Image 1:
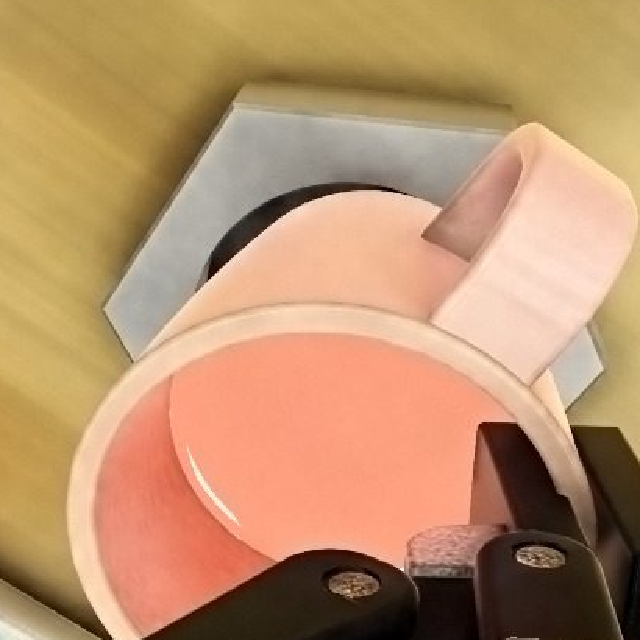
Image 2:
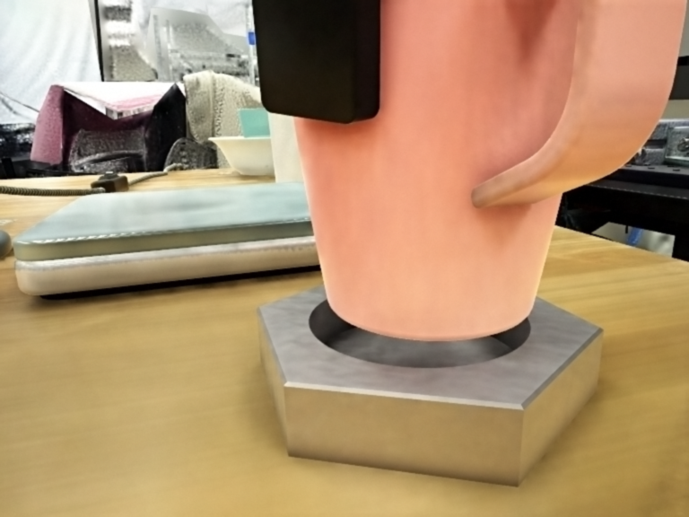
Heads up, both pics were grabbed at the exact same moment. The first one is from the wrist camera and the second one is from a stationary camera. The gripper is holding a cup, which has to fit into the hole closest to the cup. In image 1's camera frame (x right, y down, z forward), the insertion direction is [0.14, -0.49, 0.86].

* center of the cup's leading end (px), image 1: [371, 326]
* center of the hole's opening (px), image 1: [348, 338]
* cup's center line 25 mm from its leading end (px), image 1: [356, 395]
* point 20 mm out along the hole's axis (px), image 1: [335, 391]
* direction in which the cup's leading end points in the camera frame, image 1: [0.14, -0.49, 0.86]
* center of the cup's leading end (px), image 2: [426, 301]
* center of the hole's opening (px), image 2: [416, 316]
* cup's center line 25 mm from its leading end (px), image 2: [428, 197]
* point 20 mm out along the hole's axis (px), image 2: [417, 240]
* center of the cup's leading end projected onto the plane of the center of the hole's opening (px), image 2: [426, 326]
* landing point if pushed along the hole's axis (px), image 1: [374, 310]
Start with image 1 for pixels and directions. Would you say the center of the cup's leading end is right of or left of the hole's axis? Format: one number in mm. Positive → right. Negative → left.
3.2
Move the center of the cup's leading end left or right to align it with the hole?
left
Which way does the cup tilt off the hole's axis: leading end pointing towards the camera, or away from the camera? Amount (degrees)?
0°
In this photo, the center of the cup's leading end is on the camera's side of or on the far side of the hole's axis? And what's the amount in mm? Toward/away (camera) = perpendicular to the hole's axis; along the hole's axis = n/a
6.1 mm to the camera's side
